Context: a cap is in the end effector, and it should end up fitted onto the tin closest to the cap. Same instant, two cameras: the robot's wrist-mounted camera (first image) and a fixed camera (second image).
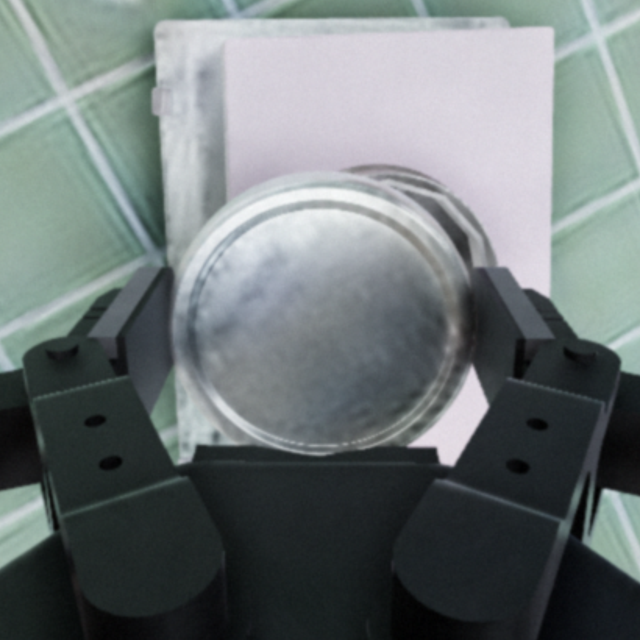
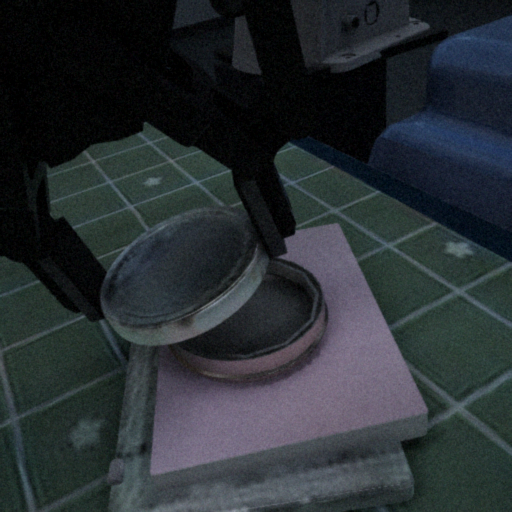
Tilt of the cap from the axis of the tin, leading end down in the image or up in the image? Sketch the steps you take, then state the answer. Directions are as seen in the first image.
Leading end at (322, 317)
10 mm back along its center line: (321, 334)
If it were straight, that would be at (332, 331)
The difference has a component of 2.6 px down in the image
At about 4.52 px/mm, that's 2.6 / 4.52 = 0.6 mm
Its tail end leans asin(0.6 / 10) = 3° that way, so its leading end points up in the image
Final answer: Up

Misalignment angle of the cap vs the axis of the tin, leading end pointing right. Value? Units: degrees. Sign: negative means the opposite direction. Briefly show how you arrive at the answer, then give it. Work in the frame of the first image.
Leading end at (322, 317)
10 mm back along its center line: (321, 334)
If it were straight, that would be at (332, 331)
The difference has a component of 10.8 px left
At about 4.62 px/mm, that's 10.8 / 4.62 = 2.3 mm
Its tail end leans asin(2.3 / 10) = 13° that way, so its leading end points right
Final answer: 13
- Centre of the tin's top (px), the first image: (383, 298)
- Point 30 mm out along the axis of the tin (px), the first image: (426, 338)
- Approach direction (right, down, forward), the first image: [-0.21, -0.17, 0.96]
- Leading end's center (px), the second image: (188, 277)
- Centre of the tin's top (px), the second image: (243, 302)
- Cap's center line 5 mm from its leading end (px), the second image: (182, 267)
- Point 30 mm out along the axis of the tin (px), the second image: (231, 239)
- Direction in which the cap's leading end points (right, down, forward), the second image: [0.35, 0.72, 0.59]
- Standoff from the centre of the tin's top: 15.3 mm
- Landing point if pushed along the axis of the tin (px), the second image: (195, 307)
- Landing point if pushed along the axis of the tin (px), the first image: (308, 297)
